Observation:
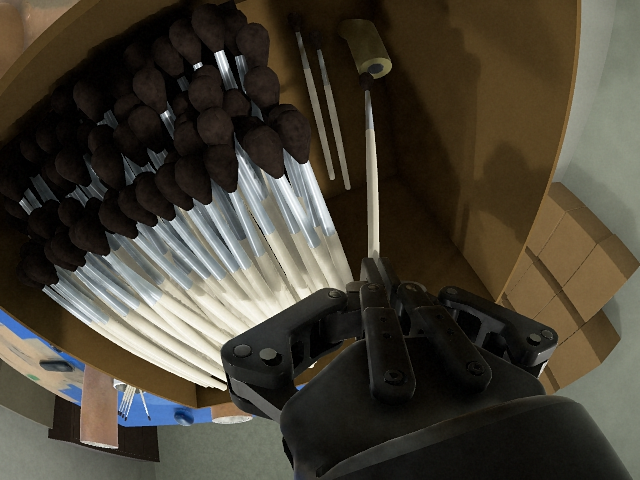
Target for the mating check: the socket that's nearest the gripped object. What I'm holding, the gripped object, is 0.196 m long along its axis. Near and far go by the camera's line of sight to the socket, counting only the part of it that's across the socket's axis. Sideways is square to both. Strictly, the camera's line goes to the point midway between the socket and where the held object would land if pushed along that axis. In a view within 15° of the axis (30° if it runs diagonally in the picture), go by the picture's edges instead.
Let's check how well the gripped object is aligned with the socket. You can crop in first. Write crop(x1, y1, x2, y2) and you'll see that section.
crop(330, 30, 430, 130)
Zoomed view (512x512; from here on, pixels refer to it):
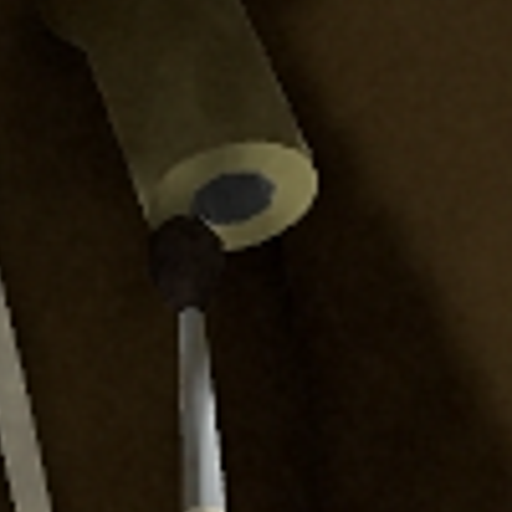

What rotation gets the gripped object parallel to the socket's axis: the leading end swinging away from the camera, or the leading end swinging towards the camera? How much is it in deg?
Towards, 10°

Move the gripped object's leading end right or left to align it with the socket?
Right

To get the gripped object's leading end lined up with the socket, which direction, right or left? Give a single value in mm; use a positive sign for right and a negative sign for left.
9.2

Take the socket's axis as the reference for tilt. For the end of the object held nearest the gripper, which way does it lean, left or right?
left

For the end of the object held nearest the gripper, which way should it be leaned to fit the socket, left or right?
right

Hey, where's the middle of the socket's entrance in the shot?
[233, 198]

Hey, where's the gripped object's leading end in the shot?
[183, 227]

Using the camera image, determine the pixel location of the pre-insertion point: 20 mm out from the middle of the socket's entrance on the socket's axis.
[269, 293]

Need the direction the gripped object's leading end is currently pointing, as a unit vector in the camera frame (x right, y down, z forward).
[0.03, -0.98, 0.19]

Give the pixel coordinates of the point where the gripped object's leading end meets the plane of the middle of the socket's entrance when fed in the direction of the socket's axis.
[177, 210]

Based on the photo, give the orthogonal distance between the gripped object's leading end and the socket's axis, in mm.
9.3 mm
